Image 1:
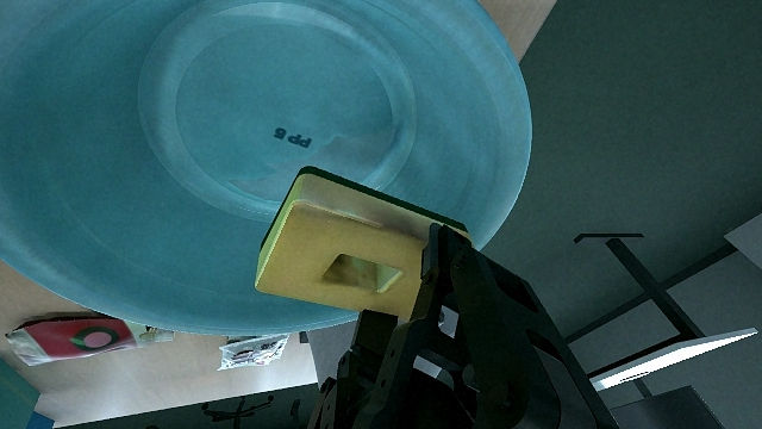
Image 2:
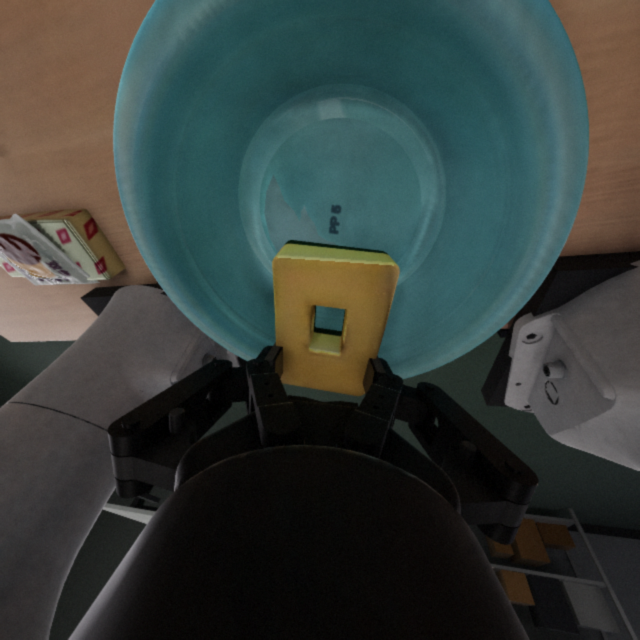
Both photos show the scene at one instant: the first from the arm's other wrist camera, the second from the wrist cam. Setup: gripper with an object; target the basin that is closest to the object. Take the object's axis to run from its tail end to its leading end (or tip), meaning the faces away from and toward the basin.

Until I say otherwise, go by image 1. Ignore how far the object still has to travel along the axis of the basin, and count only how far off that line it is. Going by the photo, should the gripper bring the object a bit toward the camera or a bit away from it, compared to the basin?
A bit toward the camera, 11.2 mm.
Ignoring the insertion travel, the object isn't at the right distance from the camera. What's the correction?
Bring it closer to the camera.
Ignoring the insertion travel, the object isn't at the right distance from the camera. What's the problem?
It's too far from the camera.
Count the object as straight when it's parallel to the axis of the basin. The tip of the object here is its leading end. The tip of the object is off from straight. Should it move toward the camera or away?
toward
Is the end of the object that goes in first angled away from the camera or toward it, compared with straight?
away
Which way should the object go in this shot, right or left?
It should go left.
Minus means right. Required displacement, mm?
32.9 mm
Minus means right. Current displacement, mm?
-32.9 mm
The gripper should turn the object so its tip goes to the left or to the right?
So the tip goes to the left.
